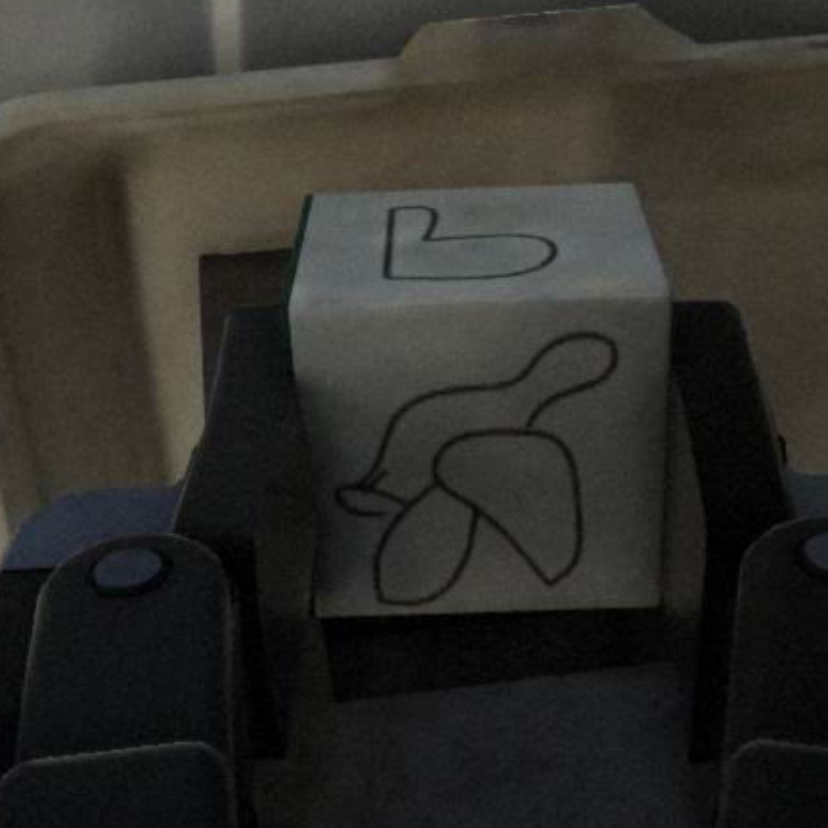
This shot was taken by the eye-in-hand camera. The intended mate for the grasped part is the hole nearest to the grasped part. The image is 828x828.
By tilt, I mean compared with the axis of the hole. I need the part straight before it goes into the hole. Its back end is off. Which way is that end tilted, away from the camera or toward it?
Away from the camera.
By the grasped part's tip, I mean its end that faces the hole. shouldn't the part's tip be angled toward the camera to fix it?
no
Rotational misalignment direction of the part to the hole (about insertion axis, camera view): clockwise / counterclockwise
clockwise
